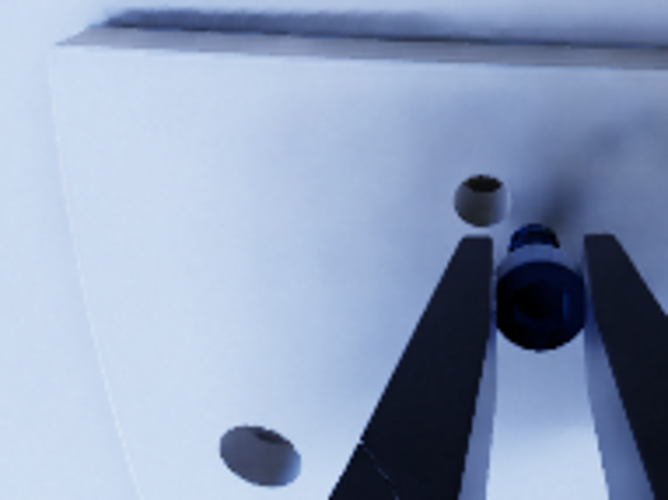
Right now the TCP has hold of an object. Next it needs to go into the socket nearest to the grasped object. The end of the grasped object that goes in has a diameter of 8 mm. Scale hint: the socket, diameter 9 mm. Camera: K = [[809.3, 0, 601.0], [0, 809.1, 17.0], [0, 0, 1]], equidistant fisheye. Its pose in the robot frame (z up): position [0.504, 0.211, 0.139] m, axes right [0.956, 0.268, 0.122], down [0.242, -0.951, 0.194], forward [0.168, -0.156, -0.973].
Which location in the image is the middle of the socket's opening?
(482, 201)
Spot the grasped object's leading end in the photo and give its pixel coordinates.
(533, 247)
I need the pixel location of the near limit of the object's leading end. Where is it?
(533, 222)
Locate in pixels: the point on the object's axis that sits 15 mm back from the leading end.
(536, 275)
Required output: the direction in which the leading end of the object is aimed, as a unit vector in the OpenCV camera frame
[-0.11, 0.01, 0.99]
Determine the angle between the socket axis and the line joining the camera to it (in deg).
24
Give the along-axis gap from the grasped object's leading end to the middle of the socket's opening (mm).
3.5
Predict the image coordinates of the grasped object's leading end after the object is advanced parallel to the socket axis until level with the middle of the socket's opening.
(532, 237)
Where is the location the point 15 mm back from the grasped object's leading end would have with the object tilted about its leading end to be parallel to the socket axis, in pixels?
(538, 294)
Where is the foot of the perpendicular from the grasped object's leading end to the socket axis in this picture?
(482, 211)
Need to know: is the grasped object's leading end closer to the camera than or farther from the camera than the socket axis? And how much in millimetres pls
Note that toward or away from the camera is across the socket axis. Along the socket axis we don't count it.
6.6 mm farther
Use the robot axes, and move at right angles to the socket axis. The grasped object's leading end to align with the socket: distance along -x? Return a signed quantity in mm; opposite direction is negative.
9.3
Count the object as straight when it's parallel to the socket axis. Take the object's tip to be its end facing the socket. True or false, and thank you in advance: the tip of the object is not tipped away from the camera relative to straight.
False
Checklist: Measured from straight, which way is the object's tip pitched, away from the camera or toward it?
The tip is pitched 12° away from the camera.
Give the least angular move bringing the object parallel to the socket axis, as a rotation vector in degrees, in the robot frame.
[11, 4, 0]
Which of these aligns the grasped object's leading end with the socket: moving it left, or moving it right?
left
